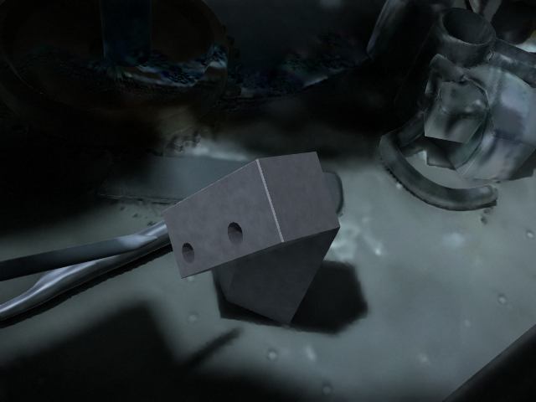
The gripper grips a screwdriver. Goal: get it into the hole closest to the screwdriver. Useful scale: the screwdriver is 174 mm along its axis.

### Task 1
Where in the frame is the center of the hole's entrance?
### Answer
[235, 233]
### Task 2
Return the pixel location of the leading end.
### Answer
[156, 237]
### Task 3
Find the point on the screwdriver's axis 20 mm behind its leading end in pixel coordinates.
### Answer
[97, 250]
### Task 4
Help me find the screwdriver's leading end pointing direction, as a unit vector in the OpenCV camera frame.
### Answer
[0.72, -0.14, 0.68]
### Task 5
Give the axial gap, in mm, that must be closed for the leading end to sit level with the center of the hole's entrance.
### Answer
27 mm
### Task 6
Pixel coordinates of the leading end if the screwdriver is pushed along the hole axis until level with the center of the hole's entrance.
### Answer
[223, 223]
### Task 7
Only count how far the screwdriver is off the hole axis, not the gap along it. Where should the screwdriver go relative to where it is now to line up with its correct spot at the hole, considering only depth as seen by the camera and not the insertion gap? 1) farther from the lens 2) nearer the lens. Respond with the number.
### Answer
2
